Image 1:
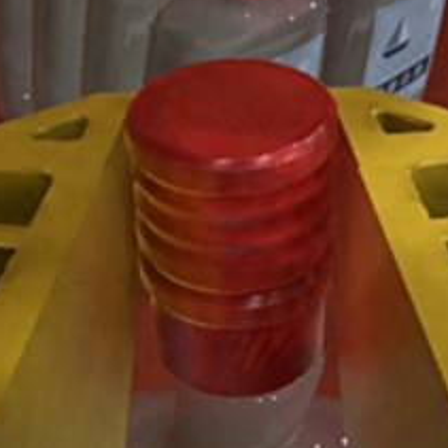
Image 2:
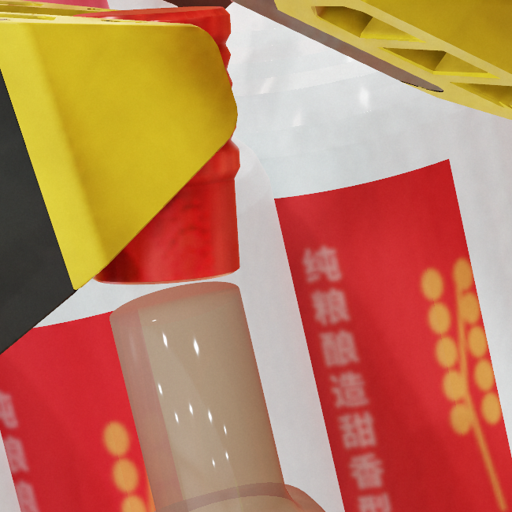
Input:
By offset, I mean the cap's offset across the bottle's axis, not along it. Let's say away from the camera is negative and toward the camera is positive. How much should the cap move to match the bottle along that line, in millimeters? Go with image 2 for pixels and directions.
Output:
+2 mm
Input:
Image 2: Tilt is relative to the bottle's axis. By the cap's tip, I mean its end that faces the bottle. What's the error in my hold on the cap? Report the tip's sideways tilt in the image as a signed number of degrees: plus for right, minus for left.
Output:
-10°
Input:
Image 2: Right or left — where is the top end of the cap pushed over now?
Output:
It is pushed over to the right.
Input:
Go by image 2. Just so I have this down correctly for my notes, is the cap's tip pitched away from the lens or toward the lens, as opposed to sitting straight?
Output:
Toward
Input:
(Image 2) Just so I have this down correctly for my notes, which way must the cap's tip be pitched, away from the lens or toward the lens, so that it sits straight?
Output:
Away
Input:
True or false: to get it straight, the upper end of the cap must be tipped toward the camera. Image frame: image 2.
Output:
True
